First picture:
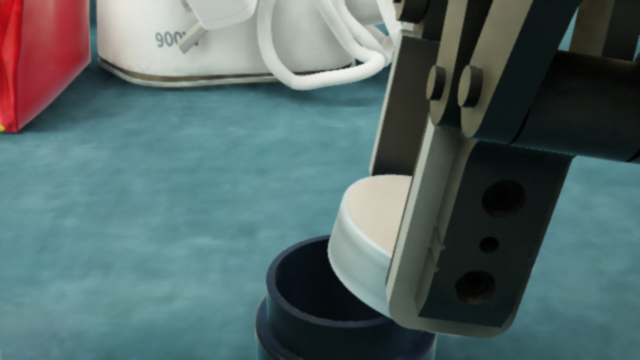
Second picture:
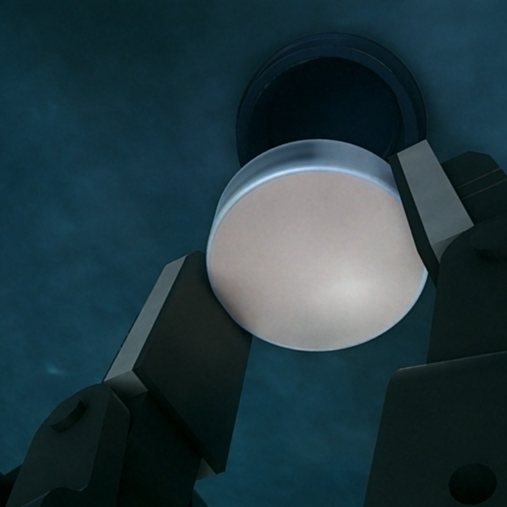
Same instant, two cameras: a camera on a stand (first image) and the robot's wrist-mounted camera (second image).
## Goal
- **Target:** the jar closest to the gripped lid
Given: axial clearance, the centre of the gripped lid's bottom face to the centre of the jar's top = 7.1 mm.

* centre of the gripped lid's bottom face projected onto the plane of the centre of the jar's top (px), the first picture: (418, 299)
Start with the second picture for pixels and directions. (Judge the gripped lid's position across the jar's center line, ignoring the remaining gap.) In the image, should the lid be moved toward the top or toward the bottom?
Top
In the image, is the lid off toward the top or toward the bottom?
Bottom
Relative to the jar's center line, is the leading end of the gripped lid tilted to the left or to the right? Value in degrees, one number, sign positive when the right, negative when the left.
-7
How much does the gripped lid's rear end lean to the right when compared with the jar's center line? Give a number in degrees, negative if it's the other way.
+7
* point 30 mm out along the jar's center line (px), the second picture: (307, 172)
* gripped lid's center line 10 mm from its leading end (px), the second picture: (315, 262)
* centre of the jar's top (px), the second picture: (323, 142)
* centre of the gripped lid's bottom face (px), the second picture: (314, 235)
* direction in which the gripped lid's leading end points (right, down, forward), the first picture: [-0.25, 0.86, 0.44]
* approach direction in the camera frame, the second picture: [0.20, -0.33, 0.92]
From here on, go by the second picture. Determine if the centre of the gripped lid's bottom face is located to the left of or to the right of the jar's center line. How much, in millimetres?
0 mm
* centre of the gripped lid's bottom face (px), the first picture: (420, 272)
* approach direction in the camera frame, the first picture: [0.00, 0.89, 0.46]
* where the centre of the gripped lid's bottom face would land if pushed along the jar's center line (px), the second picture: (318, 225)
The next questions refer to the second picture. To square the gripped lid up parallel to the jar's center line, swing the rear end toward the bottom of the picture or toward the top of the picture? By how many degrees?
12° up
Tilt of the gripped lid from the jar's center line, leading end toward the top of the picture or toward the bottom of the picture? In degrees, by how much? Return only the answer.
12° up
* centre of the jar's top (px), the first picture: (346, 275)
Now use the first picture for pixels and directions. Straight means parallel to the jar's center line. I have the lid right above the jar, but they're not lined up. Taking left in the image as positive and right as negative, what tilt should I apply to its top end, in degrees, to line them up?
14°
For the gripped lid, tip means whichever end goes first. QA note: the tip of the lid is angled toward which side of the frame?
Left
